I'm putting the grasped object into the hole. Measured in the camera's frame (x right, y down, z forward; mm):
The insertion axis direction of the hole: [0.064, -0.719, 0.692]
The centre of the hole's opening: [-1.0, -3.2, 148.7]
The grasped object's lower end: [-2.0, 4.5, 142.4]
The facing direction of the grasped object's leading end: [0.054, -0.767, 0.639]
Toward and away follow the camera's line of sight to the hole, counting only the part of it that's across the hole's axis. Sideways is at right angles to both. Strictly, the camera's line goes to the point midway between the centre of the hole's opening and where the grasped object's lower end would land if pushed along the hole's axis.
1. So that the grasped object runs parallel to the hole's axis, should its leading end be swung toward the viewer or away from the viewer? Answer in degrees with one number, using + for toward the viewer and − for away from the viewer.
-4.0
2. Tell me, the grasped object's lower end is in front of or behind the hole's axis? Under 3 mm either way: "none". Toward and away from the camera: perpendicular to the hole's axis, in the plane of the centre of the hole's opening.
none
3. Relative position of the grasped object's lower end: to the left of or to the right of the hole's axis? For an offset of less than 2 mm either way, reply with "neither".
neither
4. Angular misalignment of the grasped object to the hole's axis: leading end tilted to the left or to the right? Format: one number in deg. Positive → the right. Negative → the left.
-0.9
